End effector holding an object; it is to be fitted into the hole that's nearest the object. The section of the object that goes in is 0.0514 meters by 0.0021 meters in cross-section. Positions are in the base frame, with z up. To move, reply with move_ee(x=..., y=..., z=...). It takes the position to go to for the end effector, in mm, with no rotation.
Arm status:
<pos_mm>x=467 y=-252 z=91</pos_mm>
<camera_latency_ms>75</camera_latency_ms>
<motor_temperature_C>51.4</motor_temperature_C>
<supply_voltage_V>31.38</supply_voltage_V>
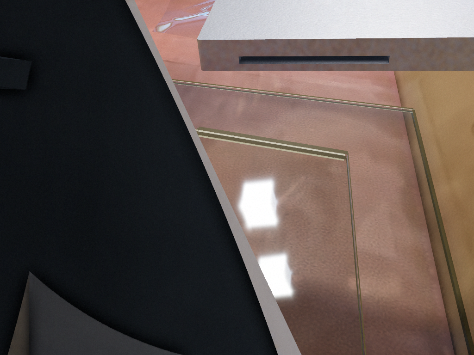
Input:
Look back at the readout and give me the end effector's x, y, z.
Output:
x=467 y=-252 z=91
